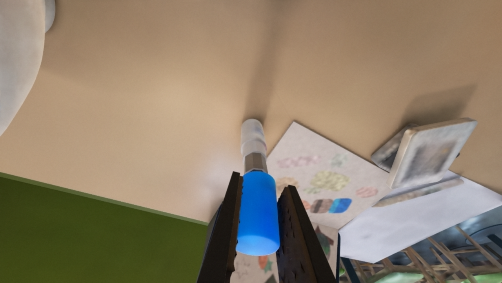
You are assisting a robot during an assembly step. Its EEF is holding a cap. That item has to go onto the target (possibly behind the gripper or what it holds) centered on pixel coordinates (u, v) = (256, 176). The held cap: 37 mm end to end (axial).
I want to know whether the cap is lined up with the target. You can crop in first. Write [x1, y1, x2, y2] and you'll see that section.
[210, 130, 360, 280]
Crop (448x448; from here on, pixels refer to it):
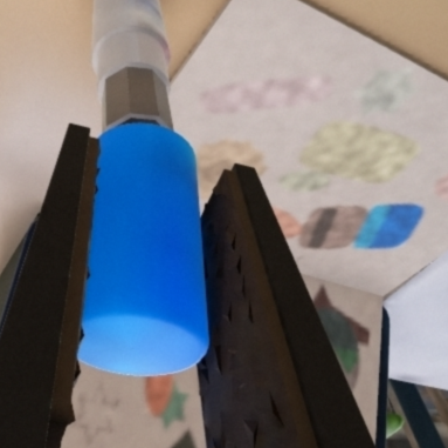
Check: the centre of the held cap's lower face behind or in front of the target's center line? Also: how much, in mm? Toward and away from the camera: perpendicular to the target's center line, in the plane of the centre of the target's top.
in front, 7 mm
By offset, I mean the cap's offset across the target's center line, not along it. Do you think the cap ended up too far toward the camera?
Yes
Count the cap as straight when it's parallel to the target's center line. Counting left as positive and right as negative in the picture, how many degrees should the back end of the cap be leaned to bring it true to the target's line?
-6°
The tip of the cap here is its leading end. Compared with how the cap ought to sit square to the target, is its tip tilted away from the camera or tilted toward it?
Toward it
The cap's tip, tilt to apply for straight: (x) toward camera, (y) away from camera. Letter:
y
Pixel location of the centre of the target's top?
(137, 140)
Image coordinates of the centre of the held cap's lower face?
(142, 160)
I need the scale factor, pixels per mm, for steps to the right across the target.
3.9
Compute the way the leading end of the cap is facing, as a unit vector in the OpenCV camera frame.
[0.07, -0.57, 0.82]
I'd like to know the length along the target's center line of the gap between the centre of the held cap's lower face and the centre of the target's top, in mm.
13 mm
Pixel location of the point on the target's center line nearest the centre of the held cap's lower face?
(141, 182)
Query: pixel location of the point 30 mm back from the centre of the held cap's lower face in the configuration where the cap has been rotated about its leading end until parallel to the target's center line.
(154, 297)
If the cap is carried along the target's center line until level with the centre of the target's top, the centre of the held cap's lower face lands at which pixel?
(138, 118)
